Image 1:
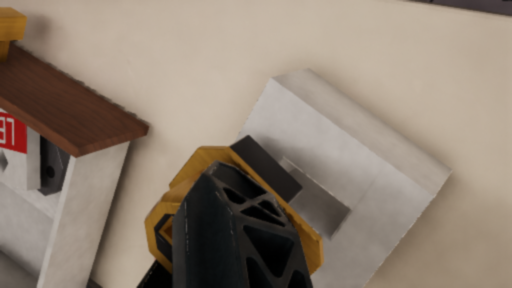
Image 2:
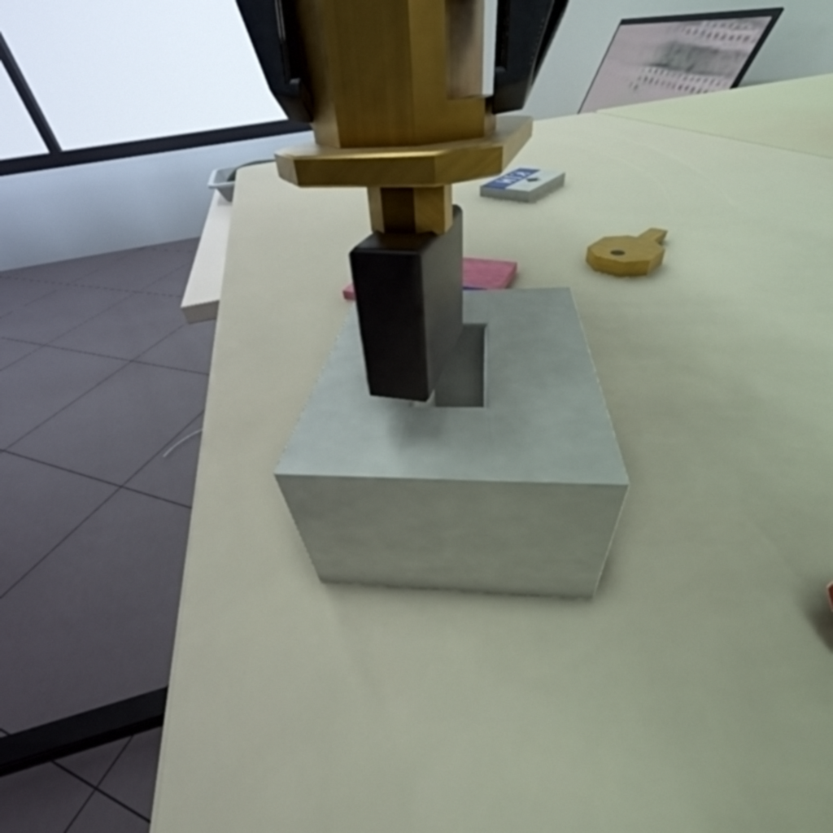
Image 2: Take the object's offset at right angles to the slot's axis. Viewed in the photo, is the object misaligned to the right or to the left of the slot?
Left
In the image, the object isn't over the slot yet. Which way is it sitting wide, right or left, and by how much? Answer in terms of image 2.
Left, 6.3 mm
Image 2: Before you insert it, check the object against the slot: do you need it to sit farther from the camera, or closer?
Farther
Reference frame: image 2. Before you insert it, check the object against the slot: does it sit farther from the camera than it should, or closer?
Closer
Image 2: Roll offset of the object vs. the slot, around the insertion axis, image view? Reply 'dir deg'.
cw 10
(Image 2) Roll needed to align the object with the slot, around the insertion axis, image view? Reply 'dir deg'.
ccw 10
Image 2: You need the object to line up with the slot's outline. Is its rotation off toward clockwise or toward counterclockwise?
It's off toward clockwise.
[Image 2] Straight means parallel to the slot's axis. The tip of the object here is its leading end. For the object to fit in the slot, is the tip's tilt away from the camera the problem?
No
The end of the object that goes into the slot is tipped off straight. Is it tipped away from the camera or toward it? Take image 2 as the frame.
toward
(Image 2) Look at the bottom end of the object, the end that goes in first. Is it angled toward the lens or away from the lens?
toward
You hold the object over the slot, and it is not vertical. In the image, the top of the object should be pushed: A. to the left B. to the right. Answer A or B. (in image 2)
A
